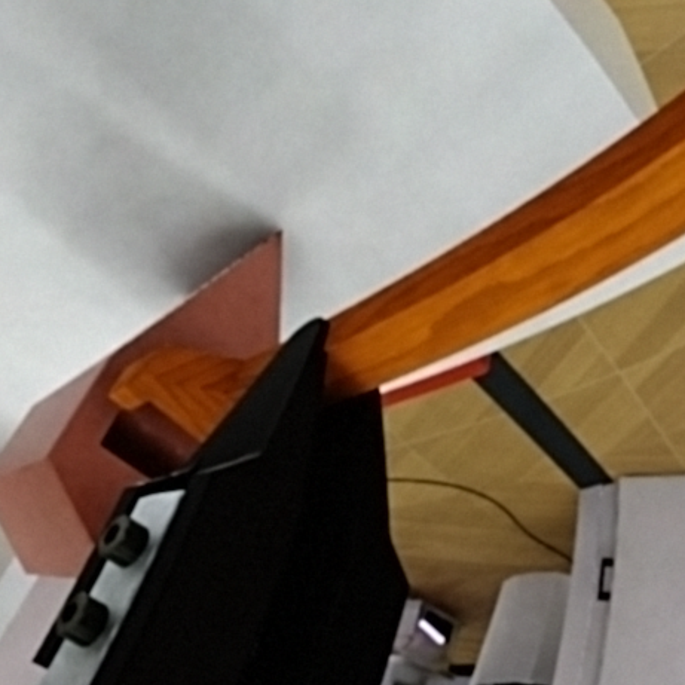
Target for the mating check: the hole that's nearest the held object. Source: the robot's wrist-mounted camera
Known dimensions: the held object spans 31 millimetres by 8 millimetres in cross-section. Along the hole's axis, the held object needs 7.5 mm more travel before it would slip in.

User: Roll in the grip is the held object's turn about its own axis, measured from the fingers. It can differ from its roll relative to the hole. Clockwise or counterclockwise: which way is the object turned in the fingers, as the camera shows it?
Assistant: clockwise
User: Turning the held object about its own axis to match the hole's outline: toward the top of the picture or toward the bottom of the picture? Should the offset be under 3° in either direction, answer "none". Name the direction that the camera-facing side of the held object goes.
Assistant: Down
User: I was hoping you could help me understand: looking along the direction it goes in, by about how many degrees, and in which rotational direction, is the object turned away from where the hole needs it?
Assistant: 4° clockwise
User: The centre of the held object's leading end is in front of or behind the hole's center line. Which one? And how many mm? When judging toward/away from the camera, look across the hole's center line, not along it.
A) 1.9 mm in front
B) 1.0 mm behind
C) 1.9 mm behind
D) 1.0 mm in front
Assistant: D
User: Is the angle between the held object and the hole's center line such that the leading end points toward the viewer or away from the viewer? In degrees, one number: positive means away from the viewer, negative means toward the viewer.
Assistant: 1
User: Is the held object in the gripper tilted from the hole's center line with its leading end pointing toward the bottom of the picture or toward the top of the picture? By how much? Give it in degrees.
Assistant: 0°
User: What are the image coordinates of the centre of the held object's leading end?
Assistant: (173, 427)
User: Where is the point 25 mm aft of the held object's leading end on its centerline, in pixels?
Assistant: (244, 399)
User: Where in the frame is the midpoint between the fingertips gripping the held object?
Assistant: (345, 330)
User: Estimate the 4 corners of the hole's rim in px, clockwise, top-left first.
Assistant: (121, 406), (236, 486), (219, 524), (99, 444)
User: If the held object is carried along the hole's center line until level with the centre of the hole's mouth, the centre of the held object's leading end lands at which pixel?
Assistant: (155, 434)
